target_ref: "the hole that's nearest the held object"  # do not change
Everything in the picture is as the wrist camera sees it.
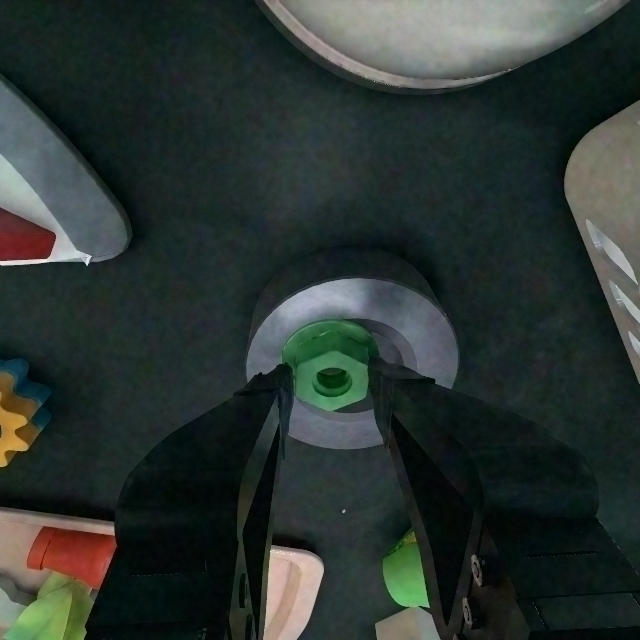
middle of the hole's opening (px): (352, 374)
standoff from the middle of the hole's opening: 2.0 mm
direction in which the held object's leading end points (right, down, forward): [-0.03, -0.57, 0.82]

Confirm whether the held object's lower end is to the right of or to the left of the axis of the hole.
left

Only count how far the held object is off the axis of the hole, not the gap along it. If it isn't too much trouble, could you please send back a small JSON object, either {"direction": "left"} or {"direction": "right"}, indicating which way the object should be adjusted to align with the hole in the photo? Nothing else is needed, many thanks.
{"direction": "right"}
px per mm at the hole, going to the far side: 2.2

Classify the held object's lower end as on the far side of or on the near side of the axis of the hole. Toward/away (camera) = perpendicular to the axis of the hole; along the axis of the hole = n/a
near side

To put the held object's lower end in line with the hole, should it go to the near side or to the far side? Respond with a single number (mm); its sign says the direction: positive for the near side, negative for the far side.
-9.7
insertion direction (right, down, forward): [-0.04, -0.51, 0.86]

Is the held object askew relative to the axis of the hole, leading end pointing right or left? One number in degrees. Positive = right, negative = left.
1
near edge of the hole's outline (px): (347, 330)
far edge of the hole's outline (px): (357, 412)

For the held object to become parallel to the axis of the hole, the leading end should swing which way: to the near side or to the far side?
far side

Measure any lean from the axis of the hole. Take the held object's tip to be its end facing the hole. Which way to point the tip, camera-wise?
Away from the camera.
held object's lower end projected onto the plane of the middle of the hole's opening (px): (330, 355)
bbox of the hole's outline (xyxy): [300, 329, 404, 413]
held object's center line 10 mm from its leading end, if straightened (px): (332, 376)
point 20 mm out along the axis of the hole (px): (358, 411)
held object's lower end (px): (330, 358)
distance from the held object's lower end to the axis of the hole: 12.0 mm
